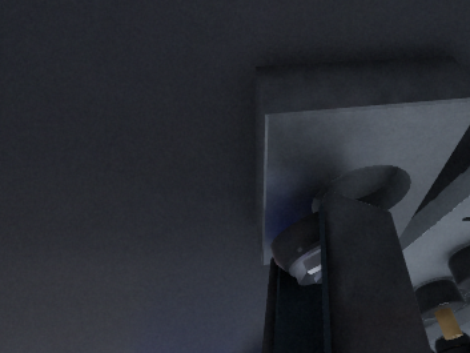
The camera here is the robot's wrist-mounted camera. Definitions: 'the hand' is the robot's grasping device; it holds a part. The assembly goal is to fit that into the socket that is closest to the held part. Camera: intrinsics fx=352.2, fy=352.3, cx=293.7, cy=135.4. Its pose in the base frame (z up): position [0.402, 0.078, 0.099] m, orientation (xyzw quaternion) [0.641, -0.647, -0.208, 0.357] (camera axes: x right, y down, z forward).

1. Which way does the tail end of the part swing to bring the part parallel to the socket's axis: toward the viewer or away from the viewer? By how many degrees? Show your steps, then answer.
Leading end at (312,231)
10 mm back along its center line: (325,259)
If it were straight, that would be at (319,260)
The difference has a component of 1.8 px away from the viewer
At about 1.26 px/mm, that's 1.8 / 1.26 = 1.4 mm
Its tail end leans asin(1.4 / 10) = 8° that way, so its leading end points toward the viewer
Answer: 8° toward

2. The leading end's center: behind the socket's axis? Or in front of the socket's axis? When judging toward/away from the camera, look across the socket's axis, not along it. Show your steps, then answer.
Leading end at (312,231), socket at (361,197)
Gap along the axis ≈ 4.3 mm
Pushed straight in, it lands at (309,219)
Its miss has a component of 6.4 px away from the viewer
Scale that way ≈ 1.46 px/mm
Offset = 6.4 / 1.46 = 4.4 mm
Answer: behind

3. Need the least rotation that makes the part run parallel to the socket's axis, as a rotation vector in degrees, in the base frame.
[-12, 5, 0]

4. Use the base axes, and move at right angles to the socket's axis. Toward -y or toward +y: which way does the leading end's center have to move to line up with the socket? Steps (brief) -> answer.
Move to the right ≈ 18.7 mm, along [0.31, -0.95, 0.00]
Move away from the viewer ≈ -4.4 mm, along [-0.95, -0.31, 0.00]
y: 18.7 × -0.95 + -4.4 × -0.31 = -16.4 mm
Answer: -y

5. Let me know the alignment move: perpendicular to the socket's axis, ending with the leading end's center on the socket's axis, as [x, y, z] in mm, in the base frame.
[10.0, -16.4, 0.0]

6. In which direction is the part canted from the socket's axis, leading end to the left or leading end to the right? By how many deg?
10° left

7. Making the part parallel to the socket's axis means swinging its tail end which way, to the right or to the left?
left

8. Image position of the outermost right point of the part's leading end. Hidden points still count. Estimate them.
(352,211)

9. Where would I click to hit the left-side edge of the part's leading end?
(271,251)

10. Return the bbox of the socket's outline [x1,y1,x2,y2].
[311, 164, 410, 223]

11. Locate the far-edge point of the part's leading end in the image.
(317,243)

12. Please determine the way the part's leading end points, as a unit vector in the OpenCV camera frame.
[-0.39, -0.74, 0.54]
